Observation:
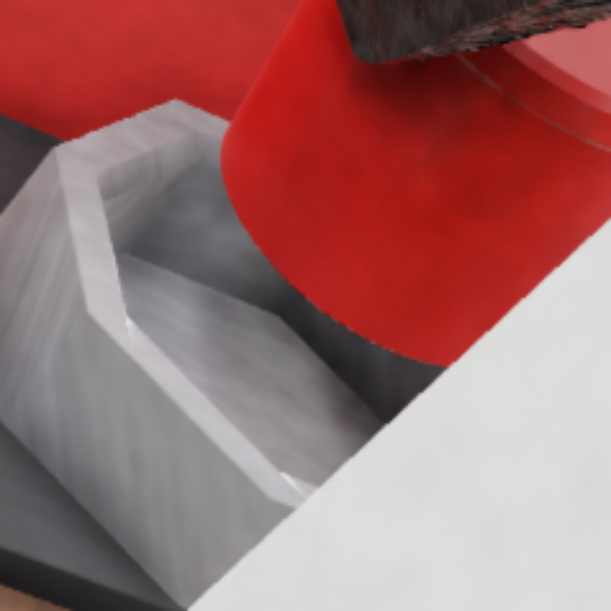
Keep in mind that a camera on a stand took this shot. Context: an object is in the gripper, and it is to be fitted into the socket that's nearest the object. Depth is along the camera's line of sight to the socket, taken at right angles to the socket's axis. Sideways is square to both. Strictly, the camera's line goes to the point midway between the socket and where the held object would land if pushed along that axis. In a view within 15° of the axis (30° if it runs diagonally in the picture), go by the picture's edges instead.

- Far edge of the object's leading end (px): (431, 166)
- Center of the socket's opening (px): (322, 330)

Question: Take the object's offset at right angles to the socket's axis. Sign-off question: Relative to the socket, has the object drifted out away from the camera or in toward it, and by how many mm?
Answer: Out away from the camera, 0.7 mm

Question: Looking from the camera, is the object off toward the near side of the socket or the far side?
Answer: Far side

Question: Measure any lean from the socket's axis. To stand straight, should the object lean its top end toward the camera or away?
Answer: away
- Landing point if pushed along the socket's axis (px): (309, 314)
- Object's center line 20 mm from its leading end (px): (497, 76)
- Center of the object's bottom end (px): (374, 235)

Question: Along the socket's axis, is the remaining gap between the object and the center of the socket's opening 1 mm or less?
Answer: No

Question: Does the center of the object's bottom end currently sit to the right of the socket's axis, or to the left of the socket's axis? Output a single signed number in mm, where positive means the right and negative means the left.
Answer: -1.8

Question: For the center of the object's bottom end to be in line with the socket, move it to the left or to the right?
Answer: Right
